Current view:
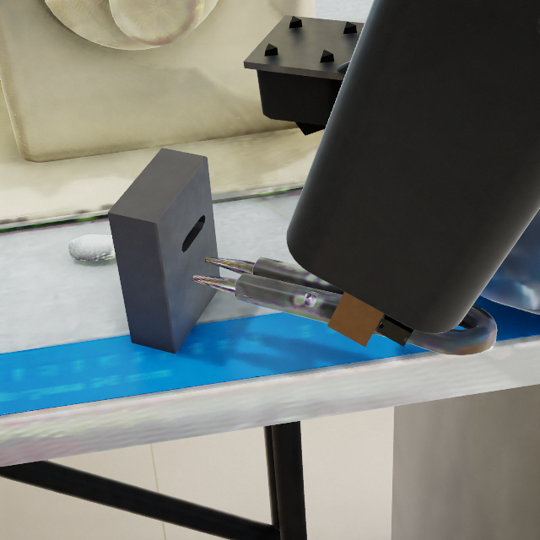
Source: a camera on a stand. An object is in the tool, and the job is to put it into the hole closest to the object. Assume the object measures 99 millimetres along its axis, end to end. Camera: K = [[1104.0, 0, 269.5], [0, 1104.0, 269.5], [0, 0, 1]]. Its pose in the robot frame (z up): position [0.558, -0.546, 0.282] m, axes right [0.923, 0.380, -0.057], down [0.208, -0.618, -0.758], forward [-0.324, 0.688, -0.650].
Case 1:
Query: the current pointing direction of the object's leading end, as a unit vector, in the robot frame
[-1.00, 0.01, 0.01]
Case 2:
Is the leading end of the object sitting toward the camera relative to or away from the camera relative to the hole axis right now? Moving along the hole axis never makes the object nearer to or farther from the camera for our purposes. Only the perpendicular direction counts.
toward
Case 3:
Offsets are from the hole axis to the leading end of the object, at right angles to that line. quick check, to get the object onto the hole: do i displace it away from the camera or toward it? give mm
away from the camera, 5.1 mm
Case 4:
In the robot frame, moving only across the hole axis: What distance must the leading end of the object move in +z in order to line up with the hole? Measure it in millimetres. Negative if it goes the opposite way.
4.4
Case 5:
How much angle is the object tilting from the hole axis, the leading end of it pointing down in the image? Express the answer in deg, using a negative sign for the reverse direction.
0
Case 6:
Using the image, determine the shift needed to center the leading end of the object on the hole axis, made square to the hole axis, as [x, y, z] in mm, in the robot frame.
[0.0, 11.2, 4.4]
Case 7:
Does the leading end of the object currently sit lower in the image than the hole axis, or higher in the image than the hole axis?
lower
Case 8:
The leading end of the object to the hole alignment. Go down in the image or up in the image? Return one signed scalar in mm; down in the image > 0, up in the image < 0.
-10.9
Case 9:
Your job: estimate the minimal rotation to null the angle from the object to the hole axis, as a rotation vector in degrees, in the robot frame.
[0, 0, 0]
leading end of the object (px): (199, 268)
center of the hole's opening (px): (193, 233)
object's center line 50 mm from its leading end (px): (341, 302)
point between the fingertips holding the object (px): (365, 302)
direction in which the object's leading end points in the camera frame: [-0.92, -0.22, 0.32]
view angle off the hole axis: 67 deg
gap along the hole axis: 6.8 mm
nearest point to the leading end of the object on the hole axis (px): (212, 237)
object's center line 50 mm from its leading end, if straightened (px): (342, 301)
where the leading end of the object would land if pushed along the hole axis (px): (180, 263)
